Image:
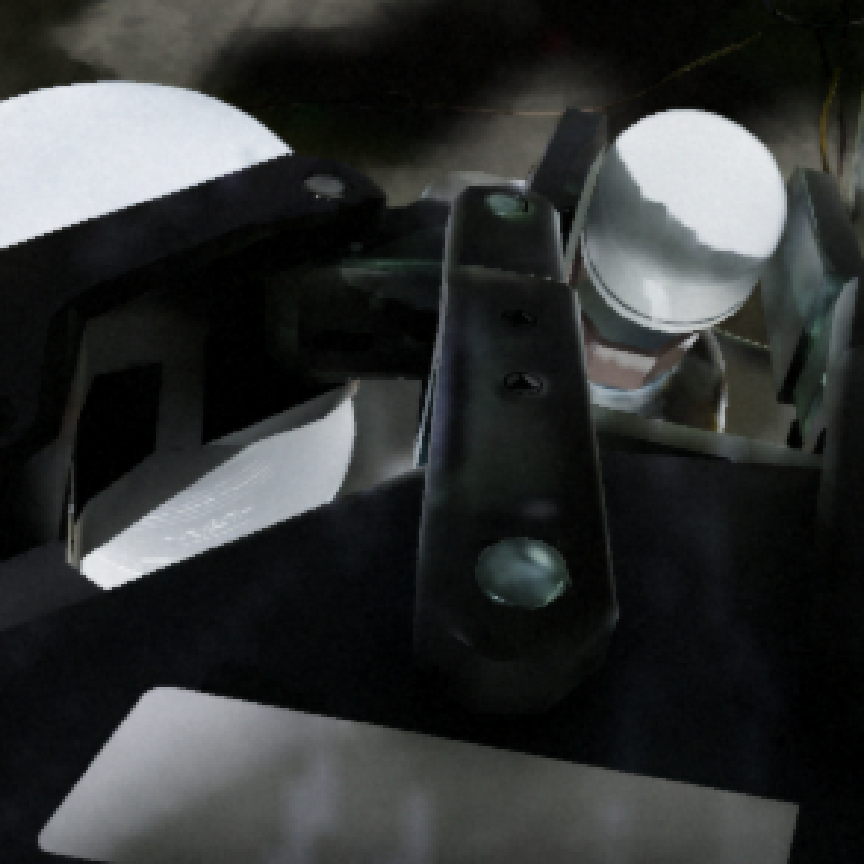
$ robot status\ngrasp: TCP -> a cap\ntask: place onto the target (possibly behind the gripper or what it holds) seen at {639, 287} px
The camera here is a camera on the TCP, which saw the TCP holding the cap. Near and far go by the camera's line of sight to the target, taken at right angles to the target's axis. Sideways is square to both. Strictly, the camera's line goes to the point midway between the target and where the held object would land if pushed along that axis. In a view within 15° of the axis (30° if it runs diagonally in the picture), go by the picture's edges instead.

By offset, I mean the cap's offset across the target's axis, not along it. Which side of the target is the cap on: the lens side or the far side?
the far side
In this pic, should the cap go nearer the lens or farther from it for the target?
Nearer
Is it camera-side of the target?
No.
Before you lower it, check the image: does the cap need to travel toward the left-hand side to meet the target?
Yes
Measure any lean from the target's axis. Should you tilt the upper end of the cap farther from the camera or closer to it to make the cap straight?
farther
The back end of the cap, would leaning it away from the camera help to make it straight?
Yes
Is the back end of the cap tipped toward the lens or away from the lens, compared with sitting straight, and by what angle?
Toward the lens, 5°
